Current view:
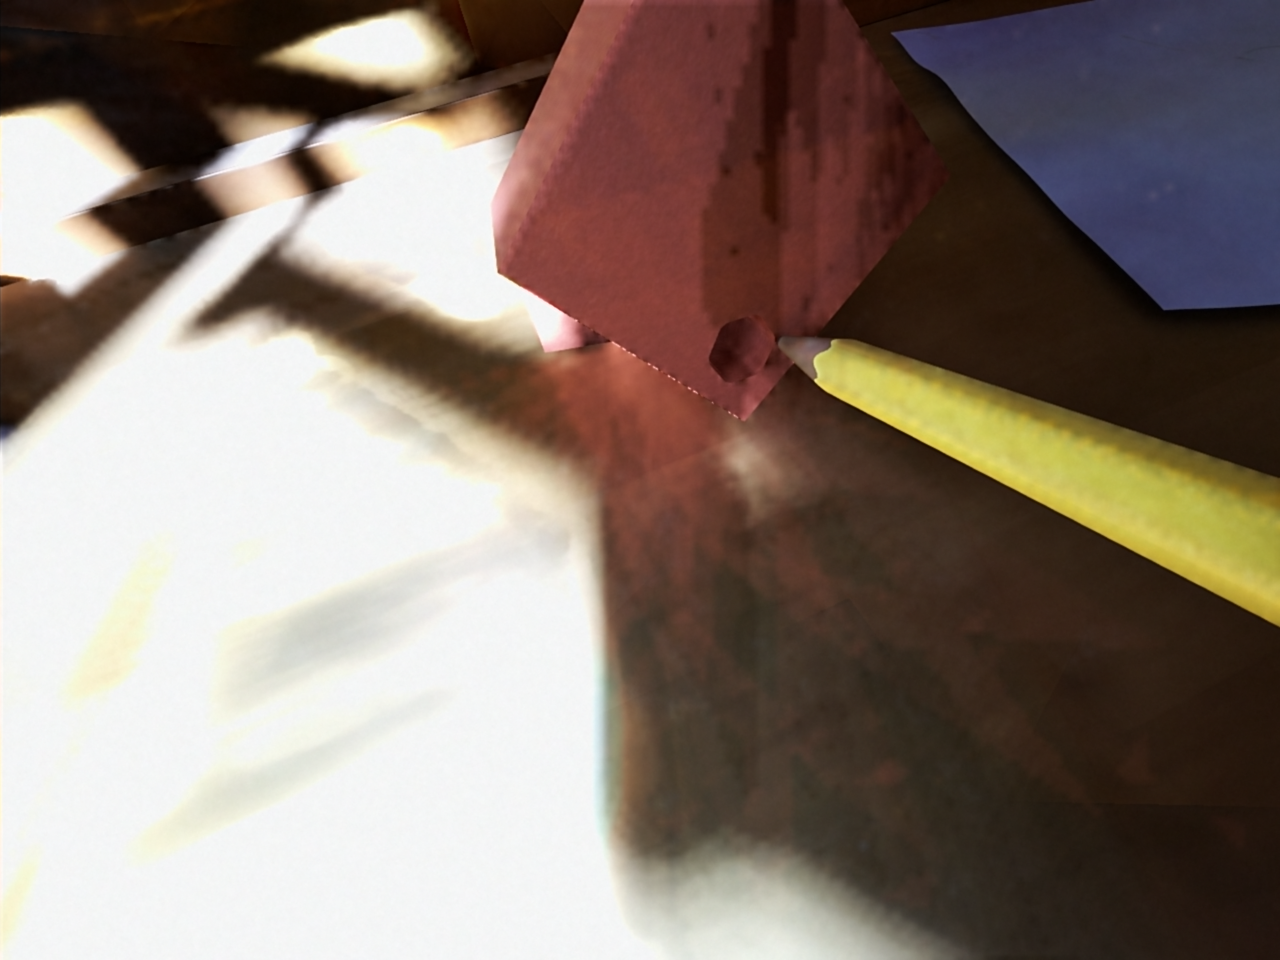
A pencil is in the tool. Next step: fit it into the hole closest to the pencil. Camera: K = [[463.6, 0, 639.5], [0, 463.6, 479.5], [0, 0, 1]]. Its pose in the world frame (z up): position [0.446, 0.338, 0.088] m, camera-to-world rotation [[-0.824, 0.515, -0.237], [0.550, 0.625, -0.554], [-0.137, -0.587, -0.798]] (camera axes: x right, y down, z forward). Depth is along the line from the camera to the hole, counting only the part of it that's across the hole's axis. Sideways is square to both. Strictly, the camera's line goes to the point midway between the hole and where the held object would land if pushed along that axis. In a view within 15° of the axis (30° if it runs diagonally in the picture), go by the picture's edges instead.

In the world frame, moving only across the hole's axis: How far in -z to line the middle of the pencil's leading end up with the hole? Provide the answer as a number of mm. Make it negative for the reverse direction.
0
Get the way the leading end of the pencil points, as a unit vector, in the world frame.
[-0.24, -0.90, -0.37]
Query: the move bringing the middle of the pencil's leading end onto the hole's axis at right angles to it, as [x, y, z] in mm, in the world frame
[6.1, -1.8, 0.0]
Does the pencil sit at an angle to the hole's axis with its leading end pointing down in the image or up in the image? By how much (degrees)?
Down, 7 deg
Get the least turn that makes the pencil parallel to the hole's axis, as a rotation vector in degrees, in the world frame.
[-9, 3, -1]
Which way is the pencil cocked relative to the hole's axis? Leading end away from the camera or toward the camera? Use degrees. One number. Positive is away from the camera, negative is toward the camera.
7
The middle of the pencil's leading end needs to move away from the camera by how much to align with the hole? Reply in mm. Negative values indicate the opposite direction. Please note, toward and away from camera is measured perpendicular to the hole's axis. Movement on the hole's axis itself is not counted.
-4
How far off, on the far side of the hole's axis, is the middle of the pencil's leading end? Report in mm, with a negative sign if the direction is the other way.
4
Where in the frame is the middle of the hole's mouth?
[742, 350]
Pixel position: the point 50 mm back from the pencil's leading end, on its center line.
[1108, 480]
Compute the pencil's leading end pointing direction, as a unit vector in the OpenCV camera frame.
[-0.24, -0.47, 0.85]
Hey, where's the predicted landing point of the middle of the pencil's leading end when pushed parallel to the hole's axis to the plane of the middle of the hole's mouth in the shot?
[776, 338]
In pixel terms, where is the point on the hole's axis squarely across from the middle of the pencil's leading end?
[744, 352]
